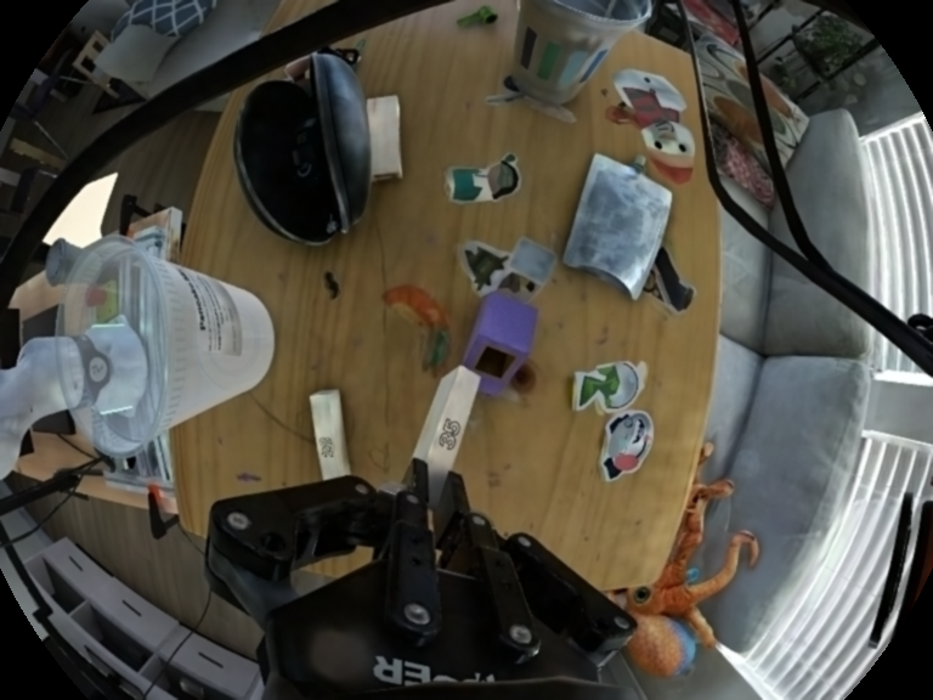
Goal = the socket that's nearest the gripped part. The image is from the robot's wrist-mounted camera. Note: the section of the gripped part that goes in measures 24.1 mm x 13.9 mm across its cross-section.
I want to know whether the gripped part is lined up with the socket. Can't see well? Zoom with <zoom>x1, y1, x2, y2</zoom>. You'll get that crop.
<zoom>350, 270, 560, 480</zoom>
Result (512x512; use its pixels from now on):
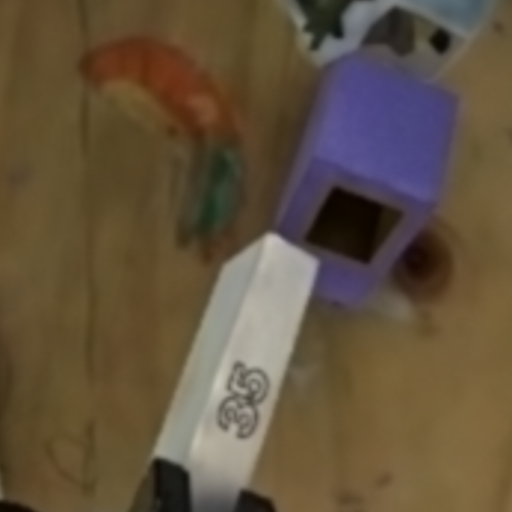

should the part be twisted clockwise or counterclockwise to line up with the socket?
counterclockwise

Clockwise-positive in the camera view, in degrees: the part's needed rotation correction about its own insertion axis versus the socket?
-16°

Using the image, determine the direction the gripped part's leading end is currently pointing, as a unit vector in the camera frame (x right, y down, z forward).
[0.28, -0.80, 0.53]

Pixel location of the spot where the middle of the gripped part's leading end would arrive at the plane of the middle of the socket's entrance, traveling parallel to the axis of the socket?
(288, 207)

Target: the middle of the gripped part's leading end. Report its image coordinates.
(270, 261)

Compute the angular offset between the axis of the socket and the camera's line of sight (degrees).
58 deg

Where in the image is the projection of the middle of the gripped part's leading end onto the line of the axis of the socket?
(336, 283)

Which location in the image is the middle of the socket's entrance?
(351, 227)

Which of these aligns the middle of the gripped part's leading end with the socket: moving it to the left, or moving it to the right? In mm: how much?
right, 16 mm

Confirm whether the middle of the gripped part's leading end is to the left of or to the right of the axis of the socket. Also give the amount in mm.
left, 16 mm

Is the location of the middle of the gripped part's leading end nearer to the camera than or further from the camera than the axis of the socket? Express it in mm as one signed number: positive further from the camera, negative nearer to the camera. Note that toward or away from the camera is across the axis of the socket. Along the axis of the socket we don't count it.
-1

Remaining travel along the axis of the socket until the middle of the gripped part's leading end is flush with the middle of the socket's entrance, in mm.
16 mm

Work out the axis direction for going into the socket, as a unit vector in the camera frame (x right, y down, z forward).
[0.26, -0.80, 0.54]

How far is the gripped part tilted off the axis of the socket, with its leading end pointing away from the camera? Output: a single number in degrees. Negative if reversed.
-1

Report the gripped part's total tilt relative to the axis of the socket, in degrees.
1 deg
